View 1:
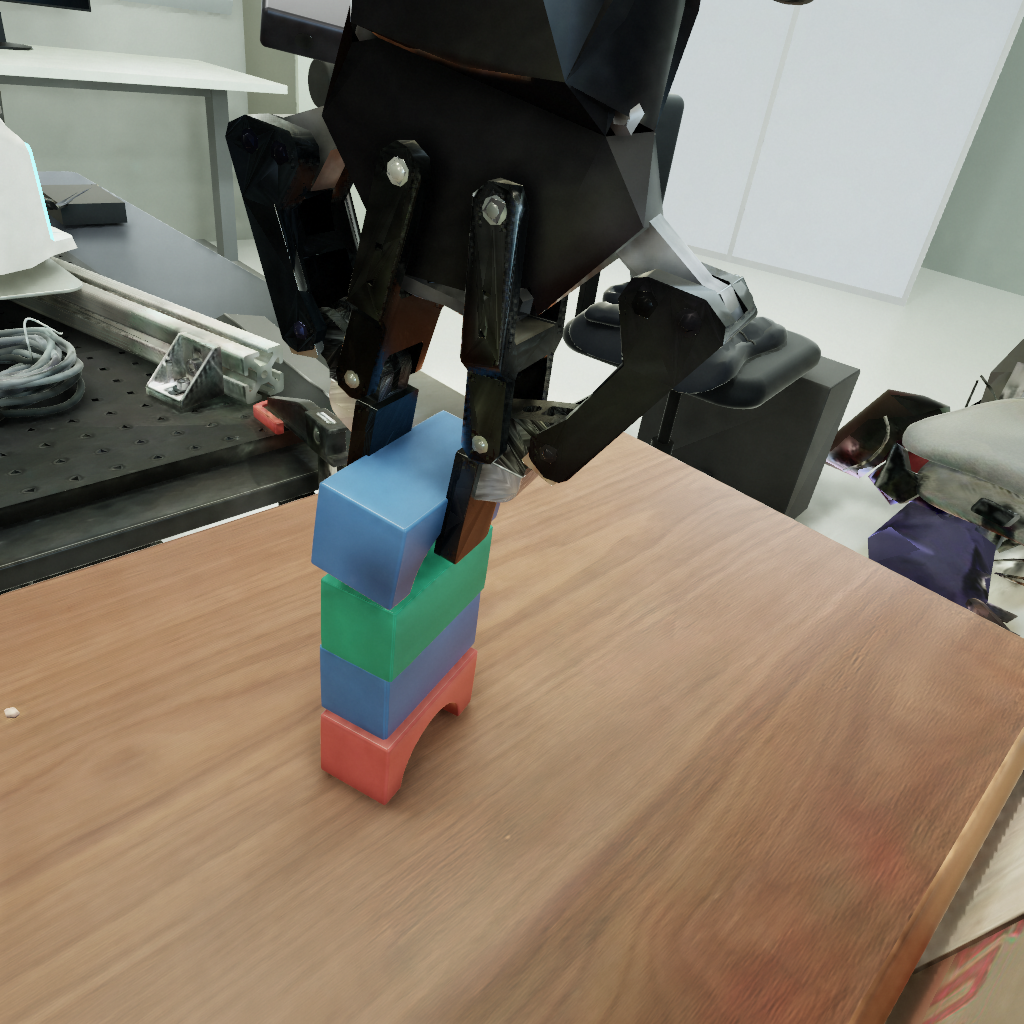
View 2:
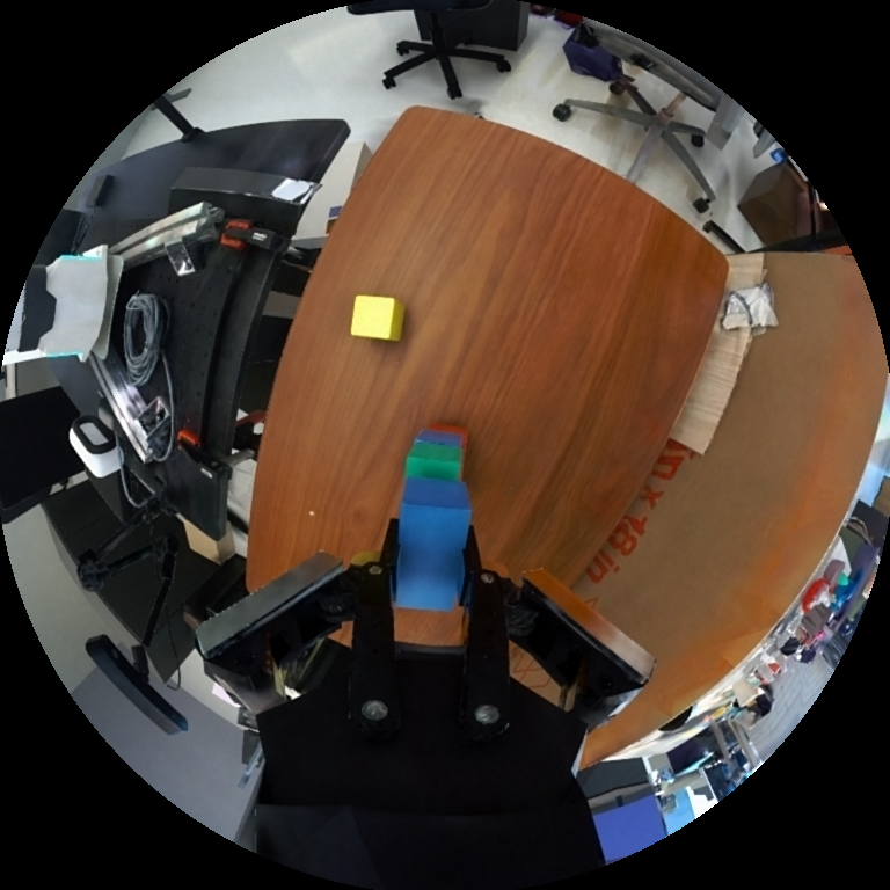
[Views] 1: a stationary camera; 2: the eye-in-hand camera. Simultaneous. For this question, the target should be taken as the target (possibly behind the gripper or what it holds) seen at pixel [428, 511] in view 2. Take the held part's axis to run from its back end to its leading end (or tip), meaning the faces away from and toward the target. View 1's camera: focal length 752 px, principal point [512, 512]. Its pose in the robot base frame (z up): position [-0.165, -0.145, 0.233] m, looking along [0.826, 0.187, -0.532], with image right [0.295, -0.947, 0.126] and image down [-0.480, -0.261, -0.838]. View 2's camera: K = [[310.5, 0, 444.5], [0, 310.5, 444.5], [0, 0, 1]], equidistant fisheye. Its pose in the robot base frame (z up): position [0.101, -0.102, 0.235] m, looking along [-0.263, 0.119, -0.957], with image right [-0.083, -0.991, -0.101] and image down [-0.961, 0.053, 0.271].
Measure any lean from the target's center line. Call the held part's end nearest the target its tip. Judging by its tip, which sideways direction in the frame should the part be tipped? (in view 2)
Right
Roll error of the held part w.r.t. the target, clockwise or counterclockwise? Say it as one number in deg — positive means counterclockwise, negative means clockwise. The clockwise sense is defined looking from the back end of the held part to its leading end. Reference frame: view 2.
-1
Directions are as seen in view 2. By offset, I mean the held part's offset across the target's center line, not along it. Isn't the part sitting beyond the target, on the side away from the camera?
Yes
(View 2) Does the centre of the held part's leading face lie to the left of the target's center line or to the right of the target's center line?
right
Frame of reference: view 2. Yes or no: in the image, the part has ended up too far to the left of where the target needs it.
No
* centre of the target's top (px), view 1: [413, 549]
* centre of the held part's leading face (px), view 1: [410, 539]
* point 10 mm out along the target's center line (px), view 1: [415, 524]
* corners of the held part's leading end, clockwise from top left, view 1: [309, 563], [427, 480], [496, 518], [389, 612]
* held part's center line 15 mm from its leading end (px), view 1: [418, 501]
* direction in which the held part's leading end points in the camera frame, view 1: [-0.23, 0.78, 0.58]
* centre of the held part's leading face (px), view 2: [430, 530]
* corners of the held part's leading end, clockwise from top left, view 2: [406, 475], [465, 481], [450, 574], [400, 570]
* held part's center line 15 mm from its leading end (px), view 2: [429, 547]
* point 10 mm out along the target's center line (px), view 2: [425, 520]
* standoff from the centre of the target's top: 8.9 mm
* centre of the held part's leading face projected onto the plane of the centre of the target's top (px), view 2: [432, 521]
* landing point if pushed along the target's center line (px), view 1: [409, 561]
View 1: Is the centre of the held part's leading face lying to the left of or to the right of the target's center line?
left
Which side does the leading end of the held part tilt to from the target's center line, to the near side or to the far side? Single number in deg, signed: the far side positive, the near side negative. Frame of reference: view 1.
5
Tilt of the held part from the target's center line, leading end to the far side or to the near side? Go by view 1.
far side
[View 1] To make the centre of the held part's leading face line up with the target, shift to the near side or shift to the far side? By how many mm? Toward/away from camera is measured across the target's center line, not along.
6.7 mm to the far side
